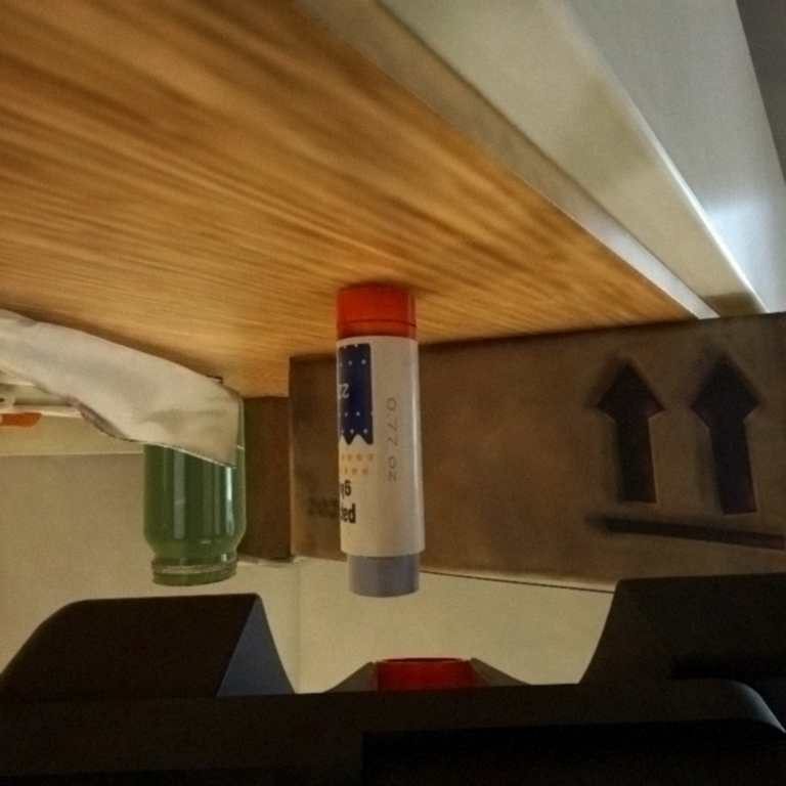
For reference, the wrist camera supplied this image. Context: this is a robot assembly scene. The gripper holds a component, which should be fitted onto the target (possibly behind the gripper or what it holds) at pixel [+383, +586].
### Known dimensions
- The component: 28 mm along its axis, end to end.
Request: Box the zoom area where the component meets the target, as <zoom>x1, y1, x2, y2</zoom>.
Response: <zoom>290, 520, 520, 750</zoom>
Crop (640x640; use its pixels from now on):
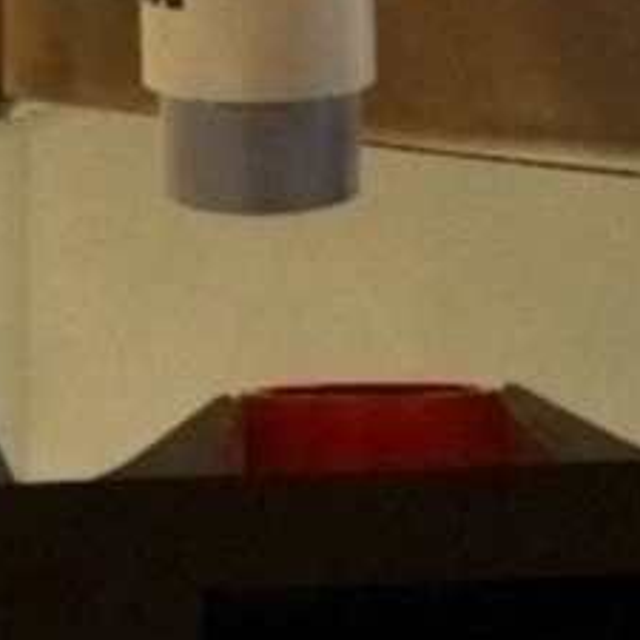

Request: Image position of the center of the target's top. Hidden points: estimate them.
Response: [261, 185]

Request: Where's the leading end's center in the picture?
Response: [367, 389]

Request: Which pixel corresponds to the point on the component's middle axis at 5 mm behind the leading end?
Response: [369, 444]

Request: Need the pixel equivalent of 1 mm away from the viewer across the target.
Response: 2.6

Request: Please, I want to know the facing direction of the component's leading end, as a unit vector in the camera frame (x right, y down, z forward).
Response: [-0.01, -0.91, 0.41]

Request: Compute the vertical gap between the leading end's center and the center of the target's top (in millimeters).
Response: 19 mm

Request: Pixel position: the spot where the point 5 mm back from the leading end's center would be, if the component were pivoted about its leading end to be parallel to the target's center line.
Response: [368, 440]

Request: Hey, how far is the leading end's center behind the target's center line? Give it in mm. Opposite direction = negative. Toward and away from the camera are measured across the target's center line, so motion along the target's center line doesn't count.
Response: -7

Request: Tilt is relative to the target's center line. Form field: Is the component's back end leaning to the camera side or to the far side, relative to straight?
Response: The back end leans 19° to the camera side.

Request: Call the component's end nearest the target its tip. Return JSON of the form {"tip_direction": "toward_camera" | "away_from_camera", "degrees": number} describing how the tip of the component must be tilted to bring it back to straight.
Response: {"tip_direction": "toward_camera", "degrees": 19}

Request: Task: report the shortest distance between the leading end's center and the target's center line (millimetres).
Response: 13 mm
